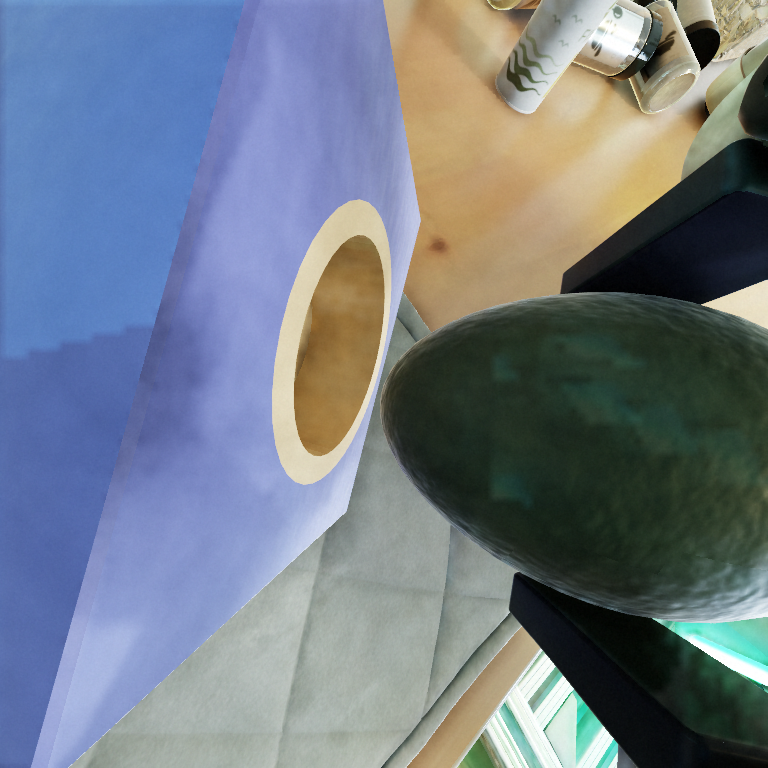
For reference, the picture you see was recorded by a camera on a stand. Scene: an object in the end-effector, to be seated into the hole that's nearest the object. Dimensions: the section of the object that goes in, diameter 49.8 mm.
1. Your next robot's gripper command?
Shift the object 7.6 mm toward the top of the picture and 1.0 mm toward the viewer. Then slide it straight in.
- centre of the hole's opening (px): [350, 351]
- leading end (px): [383, 392]
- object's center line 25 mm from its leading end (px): [491, 417]
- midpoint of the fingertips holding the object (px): [567, 438]
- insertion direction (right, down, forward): [-0.95, -0.23, 0.22]
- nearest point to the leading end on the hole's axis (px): [389, 360]
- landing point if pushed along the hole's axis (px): [344, 382]
